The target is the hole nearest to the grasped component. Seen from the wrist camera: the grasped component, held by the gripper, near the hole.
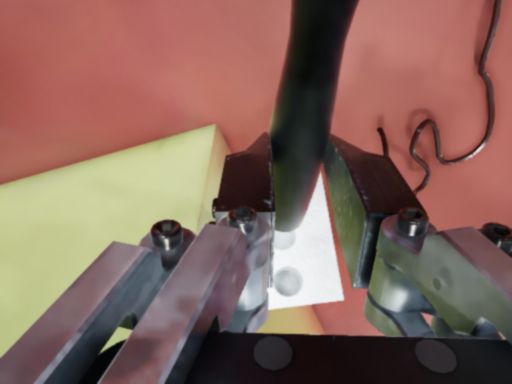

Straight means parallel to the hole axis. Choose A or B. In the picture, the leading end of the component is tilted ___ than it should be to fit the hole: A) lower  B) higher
A
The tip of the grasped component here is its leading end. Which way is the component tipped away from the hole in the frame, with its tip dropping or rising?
dropping
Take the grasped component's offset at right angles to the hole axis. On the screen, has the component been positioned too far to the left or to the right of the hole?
It has been positioned too far to the left.
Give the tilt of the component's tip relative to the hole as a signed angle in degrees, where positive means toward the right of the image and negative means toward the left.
-2°
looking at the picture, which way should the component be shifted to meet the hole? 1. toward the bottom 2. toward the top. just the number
2
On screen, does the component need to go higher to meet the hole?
Yes
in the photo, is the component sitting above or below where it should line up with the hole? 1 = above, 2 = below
2
